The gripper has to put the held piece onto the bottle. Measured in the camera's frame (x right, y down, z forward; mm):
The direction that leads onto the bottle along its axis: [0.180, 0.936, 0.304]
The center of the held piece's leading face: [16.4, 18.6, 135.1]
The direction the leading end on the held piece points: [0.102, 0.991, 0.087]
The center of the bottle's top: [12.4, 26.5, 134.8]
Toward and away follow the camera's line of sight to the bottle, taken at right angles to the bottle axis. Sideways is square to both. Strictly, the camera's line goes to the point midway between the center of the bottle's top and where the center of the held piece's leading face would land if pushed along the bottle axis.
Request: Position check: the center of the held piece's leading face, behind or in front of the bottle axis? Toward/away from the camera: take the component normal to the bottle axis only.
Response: behind

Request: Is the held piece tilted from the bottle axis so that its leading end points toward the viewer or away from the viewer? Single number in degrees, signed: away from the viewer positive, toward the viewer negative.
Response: -13

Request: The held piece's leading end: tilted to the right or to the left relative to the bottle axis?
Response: left

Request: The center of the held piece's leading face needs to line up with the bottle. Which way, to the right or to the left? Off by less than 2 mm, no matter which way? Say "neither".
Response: left
